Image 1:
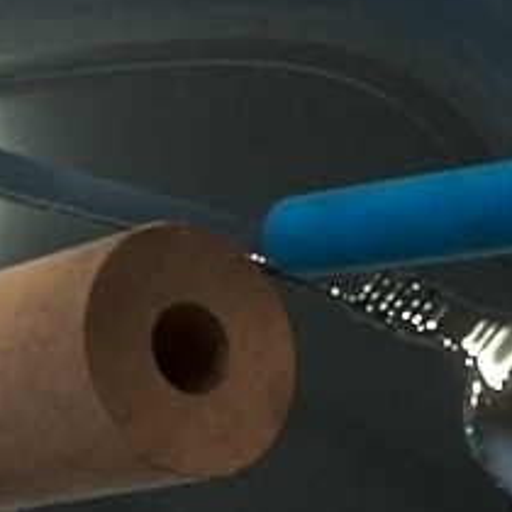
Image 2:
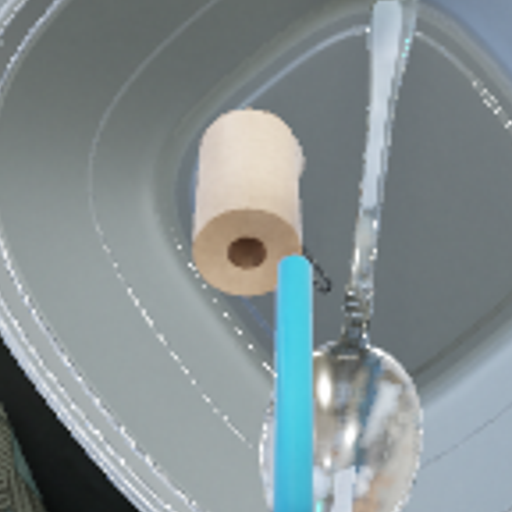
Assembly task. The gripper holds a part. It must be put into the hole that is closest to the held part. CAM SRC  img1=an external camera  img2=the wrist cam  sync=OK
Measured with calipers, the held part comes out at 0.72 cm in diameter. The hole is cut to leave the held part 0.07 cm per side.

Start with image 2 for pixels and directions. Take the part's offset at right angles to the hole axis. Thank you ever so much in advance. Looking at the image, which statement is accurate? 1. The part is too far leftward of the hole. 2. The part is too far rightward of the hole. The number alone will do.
2
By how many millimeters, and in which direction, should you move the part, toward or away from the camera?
2.0 mm away from the camera
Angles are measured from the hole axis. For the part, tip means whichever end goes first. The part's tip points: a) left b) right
b
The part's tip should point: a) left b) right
a
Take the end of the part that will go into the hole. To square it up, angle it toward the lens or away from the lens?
Away from the lens
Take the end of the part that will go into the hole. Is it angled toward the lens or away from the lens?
Toward the lens
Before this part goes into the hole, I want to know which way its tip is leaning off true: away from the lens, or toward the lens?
Toward the lens
